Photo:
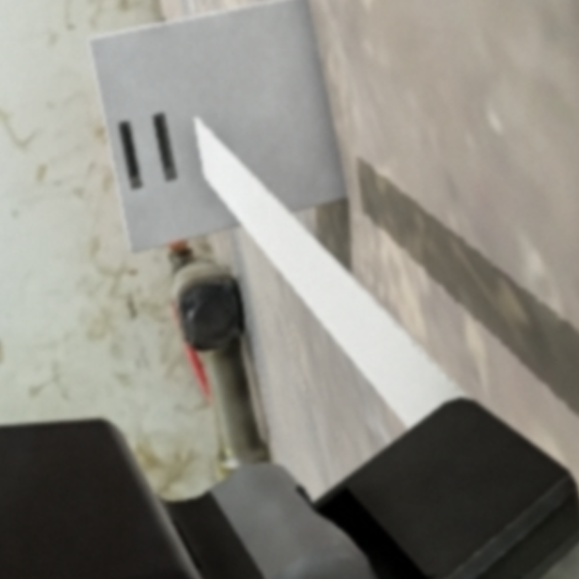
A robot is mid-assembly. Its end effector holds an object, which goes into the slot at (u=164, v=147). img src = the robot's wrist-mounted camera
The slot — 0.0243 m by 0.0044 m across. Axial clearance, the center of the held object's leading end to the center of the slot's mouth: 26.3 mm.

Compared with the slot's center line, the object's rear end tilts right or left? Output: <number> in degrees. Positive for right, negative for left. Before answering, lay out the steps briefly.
Leading end at (200, 147)
50 mm back along its center line: (250, 203)
If it were straight, that would be at (229, 175)
The difference has a component of 22.0 px right
At about 3.67 px/mm, that's 22.0 / 3.67 = 6.0 mm
Its rear end leans asin(6.0 / 50) = 7° that way, so its leading end points left
Final answer: 7
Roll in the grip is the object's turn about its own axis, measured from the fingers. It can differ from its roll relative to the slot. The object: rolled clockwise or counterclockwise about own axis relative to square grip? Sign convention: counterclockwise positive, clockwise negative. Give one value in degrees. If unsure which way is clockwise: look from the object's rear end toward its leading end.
-9
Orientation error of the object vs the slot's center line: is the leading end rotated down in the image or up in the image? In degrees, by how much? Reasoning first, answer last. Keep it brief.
Leading end at (200, 147)
50 mm back along its center line: (250, 203)
If it were straight, that would be at (229, 175)
The difference has a component of 29.1 px down in the image
At about 3.78 px/mm, that's 29.1 / 3.78 = 7.7 mm
Its rear end leans asin(7.7 / 50) = 9° that way, so its leading end points up in the image
Final answer: Up, 9°
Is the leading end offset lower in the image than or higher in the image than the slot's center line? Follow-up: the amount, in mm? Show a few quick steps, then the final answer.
Leading end at (200, 147), slot at (164, 147)
Gap along the axis ≈ 26.3 mm
Pushed straight in, it lands at (189, 136)
Its miss has a component of 9.9 px up in the image
Scale that way ≈ 2.81 px/mm
Offset = 9.9 / 2.81 = 3.5 mm
Final answer: Higher, 3.5 mm
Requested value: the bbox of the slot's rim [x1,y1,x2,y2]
[152, 112, 177, 181]
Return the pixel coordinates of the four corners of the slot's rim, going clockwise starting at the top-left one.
(152, 115), (164, 112), (177, 179), (165, 181)
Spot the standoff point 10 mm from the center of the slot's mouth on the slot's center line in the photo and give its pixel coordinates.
(168, 151)
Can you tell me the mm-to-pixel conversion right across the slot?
2.8
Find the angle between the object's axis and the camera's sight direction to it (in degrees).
23°
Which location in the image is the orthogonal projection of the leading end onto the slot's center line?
(173, 159)
